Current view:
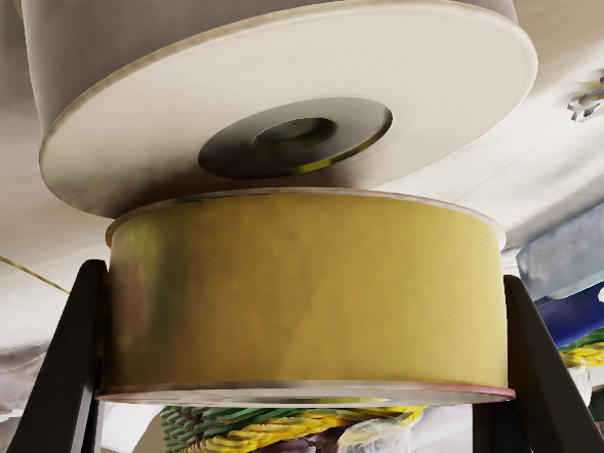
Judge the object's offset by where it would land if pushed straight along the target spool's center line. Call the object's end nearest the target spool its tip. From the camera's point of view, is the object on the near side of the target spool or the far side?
The far side.

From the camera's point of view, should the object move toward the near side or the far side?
Toward the near side.

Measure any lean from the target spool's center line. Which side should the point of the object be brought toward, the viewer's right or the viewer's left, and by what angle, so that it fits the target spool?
The viewer's left, 13°
